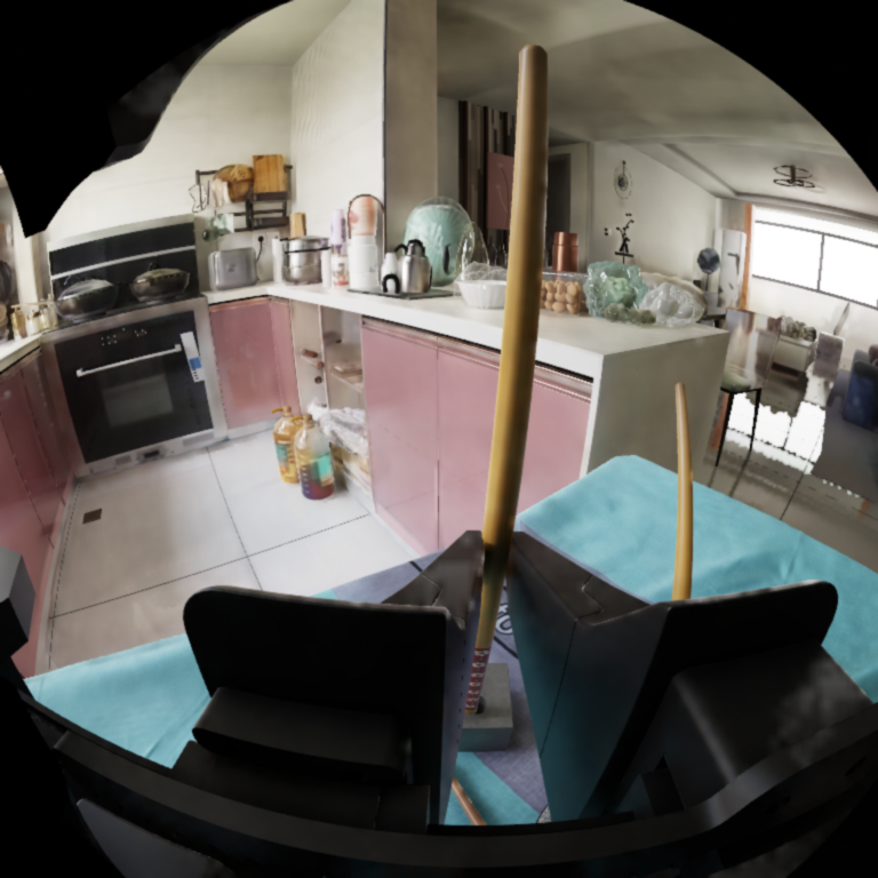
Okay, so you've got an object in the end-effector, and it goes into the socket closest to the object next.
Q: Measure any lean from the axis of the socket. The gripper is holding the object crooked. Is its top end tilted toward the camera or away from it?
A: toward
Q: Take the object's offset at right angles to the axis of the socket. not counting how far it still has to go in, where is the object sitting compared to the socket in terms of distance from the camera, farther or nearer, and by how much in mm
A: nearer, 3.3 mm
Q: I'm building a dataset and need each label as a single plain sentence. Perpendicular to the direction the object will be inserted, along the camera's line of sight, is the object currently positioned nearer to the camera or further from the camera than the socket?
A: It is positioned nearer to the camera.
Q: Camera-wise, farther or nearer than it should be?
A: Nearer
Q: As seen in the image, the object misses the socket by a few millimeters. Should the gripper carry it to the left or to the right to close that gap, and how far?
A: To the right, 2.6 mm
